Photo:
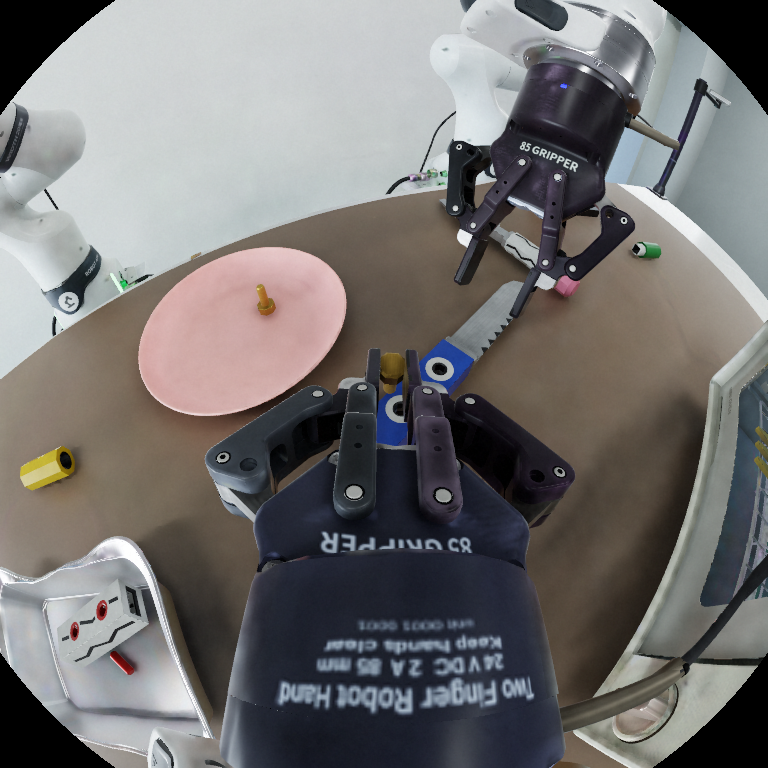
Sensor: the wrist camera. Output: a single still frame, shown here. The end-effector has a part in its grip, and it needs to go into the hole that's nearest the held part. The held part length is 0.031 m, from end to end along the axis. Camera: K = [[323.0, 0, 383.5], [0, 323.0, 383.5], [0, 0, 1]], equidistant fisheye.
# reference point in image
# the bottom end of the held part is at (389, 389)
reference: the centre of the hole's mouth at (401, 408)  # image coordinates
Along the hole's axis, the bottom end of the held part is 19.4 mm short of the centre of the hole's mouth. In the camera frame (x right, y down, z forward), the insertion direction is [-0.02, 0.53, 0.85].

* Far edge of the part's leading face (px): (390, 383)
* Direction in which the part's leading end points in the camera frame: [-0.03, 0.46, 0.89]
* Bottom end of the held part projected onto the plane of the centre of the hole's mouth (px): (388, 404)

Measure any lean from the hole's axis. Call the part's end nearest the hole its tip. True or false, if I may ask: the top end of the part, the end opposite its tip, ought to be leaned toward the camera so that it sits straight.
False

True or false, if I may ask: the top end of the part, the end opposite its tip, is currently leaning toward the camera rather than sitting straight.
True

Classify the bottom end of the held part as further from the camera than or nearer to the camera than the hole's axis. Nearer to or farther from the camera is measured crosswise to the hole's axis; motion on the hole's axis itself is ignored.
Further

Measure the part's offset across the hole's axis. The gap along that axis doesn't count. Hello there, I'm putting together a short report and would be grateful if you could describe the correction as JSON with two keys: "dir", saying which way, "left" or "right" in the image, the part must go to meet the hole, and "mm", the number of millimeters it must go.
{"dir": "right", "mm": 8.6}
